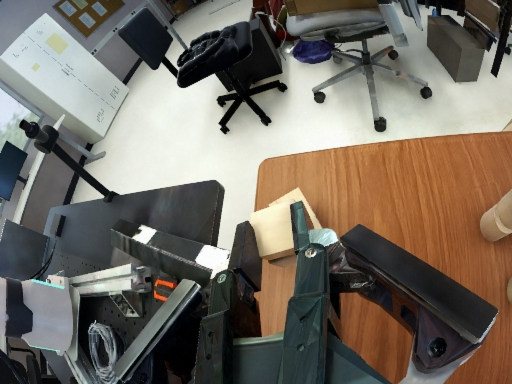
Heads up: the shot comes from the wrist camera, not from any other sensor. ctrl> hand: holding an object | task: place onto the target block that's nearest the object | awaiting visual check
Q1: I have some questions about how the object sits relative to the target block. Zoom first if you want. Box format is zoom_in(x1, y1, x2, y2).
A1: zoom_in(220, 180, 320, 280)
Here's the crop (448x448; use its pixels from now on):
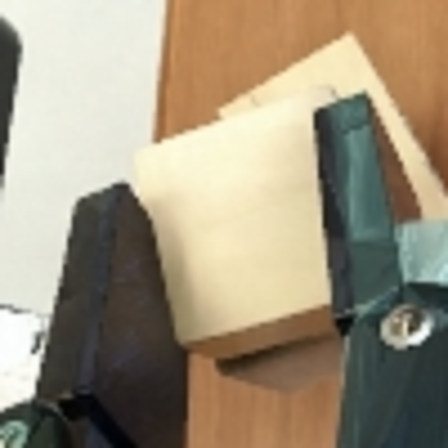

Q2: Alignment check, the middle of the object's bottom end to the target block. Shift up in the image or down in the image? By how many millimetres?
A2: 0 mm

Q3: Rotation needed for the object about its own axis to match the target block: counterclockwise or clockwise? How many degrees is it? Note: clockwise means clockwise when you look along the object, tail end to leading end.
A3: counterclockwise, 4 deg

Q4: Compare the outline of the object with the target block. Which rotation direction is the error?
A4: Clockwise

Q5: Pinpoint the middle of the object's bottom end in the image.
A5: [283, 240]

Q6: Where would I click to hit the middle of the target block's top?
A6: [281, 243]

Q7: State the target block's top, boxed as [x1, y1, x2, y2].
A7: [164, 110, 413, 378]

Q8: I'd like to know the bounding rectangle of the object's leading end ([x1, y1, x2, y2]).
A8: [171, 115, 409, 366]

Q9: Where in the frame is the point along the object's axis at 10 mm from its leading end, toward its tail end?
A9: [260, 222]

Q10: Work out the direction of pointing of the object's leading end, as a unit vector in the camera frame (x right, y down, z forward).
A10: [0.41, 0.40, 0.82]

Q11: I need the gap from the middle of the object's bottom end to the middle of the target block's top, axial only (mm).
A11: 0 mm

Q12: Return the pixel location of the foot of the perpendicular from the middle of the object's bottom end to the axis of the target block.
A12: [281, 242]

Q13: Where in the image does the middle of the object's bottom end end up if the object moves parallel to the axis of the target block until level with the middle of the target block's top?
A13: [284, 240]
